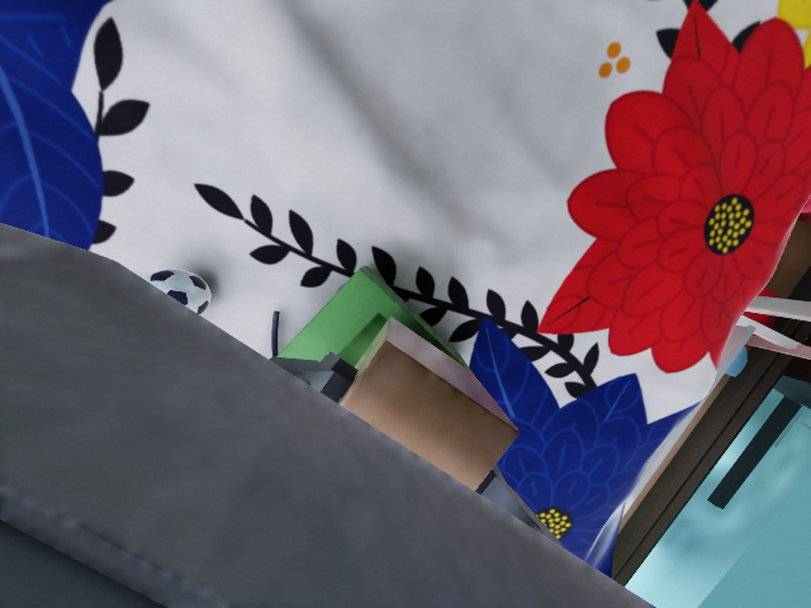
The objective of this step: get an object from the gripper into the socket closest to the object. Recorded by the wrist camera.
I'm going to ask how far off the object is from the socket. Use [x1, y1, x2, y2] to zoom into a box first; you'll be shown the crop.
[190, 210, 500, 520]
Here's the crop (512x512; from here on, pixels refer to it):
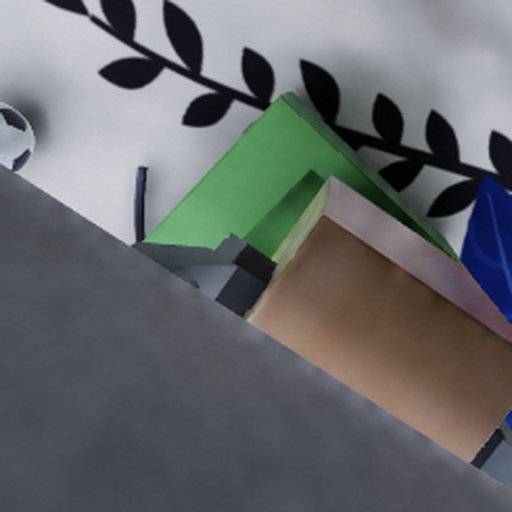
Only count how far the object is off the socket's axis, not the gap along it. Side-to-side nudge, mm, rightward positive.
-13.6 mm
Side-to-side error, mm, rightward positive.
13.6 mm
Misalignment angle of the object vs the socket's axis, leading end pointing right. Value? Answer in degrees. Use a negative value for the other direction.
1
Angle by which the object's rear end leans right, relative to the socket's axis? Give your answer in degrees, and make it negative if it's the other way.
-1
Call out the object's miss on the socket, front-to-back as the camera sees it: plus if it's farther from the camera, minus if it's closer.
-4.1 mm
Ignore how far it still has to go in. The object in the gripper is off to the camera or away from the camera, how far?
To the camera, 4.1 mm.
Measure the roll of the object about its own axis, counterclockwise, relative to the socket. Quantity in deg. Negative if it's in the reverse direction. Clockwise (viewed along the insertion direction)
9
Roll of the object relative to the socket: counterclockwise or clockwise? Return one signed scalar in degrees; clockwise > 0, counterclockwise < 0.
-9
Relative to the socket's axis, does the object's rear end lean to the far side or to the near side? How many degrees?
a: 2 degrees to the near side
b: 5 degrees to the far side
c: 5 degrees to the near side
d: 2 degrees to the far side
c
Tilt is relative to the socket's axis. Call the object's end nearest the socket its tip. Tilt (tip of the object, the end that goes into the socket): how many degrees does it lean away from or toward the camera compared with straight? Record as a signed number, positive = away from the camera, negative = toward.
5°
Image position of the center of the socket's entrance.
(314, 279)
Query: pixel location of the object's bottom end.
(351, 287)
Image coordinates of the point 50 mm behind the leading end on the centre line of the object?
(355, 378)
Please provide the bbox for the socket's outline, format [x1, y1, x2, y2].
[199, 168, 426, 378]
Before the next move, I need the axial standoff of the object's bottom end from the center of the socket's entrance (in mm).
14.1 mm
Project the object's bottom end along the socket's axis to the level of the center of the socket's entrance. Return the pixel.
(349, 269)
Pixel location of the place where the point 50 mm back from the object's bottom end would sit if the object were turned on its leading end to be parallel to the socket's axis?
(360, 397)
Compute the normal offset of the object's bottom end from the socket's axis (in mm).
14.2 mm
